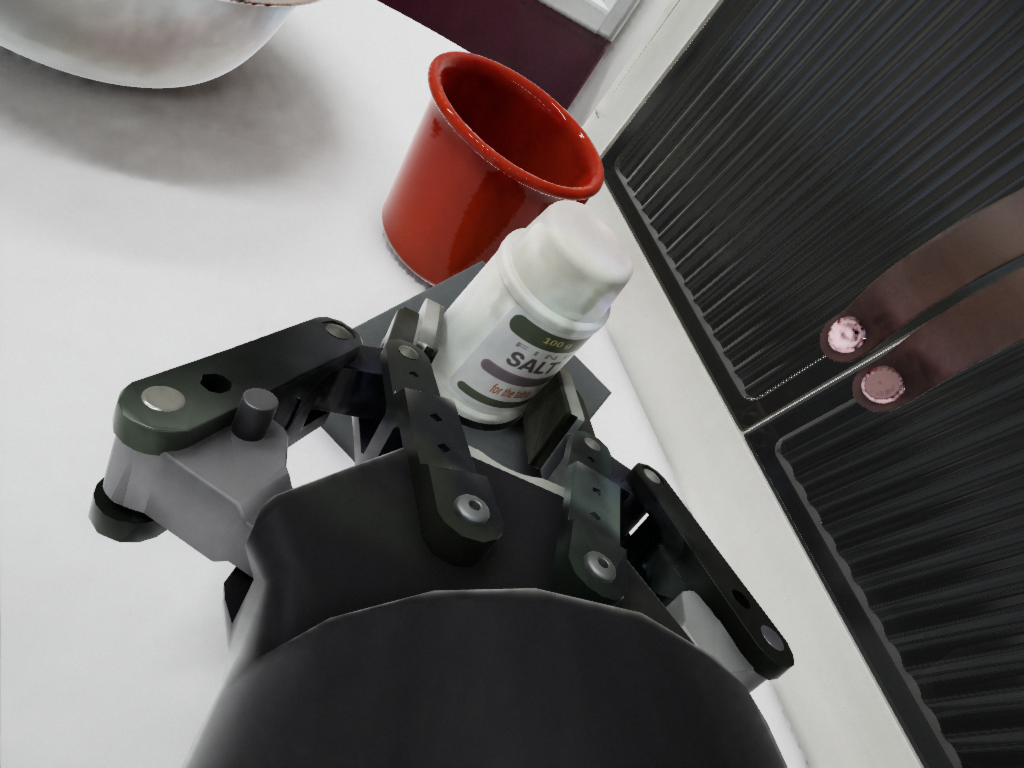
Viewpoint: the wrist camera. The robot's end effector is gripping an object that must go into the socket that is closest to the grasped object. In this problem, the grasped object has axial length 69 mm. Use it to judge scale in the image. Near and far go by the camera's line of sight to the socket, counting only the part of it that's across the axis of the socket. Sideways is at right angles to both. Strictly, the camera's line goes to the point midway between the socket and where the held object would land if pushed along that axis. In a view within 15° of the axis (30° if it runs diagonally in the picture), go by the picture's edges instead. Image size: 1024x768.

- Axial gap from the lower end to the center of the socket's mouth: 0.002 m
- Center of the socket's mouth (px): [474, 374]
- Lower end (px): [476, 369]
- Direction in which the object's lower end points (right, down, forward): [-0.51, 0.52, 0.68]

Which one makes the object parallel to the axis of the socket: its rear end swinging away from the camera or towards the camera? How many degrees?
0°
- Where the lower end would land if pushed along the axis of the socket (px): [472, 373]
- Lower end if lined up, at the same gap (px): [477, 370]

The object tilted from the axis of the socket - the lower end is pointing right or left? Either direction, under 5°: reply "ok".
ok
